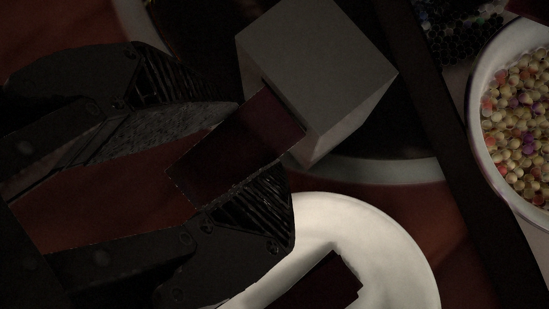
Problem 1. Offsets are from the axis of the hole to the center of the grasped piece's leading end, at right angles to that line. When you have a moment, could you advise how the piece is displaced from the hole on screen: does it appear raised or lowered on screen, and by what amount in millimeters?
Lowered, 3 mm

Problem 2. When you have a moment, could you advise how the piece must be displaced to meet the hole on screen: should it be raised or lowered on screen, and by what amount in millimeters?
Raised, 3 mm

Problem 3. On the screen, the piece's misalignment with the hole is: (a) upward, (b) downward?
(b) downward

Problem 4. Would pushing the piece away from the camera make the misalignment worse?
No

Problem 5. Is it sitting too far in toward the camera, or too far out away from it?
Too far in toward the camera

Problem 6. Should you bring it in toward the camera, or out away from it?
Out away from it

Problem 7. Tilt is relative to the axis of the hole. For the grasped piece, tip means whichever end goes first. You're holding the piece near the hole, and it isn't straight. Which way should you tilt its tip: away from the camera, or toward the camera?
away
